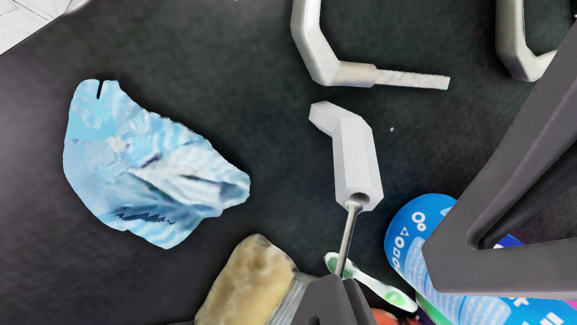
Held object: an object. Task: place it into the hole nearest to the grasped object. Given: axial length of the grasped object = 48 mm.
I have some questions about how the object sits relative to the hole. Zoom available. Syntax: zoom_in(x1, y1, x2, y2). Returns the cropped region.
zoom_in(300, 180, 410, 290)
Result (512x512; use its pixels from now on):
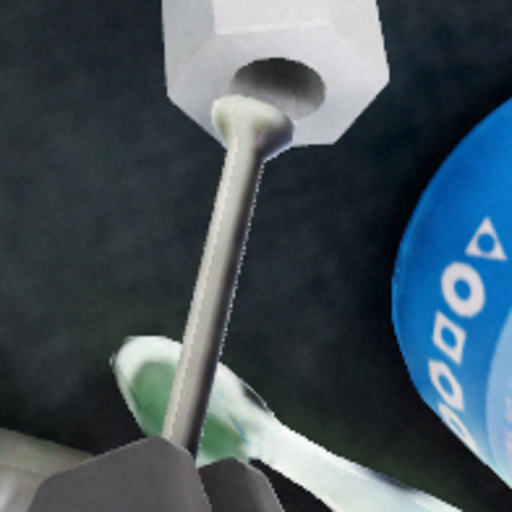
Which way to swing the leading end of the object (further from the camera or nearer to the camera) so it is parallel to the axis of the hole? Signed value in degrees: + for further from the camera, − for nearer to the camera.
+16
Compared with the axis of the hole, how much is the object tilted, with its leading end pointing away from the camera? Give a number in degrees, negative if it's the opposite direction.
-16
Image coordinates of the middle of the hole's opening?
[277, 90]
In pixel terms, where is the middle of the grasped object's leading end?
[255, 114]
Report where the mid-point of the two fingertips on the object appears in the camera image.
[148, 470]
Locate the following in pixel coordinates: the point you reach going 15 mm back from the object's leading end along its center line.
[211, 278]
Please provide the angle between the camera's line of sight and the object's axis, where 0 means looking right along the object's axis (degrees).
70
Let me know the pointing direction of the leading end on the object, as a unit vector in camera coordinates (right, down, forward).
[0.32, -0.86, 0.40]
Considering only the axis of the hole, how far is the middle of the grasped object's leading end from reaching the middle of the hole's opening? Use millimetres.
2.4 mm
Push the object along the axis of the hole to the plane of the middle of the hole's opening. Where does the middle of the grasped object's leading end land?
[253, 93]
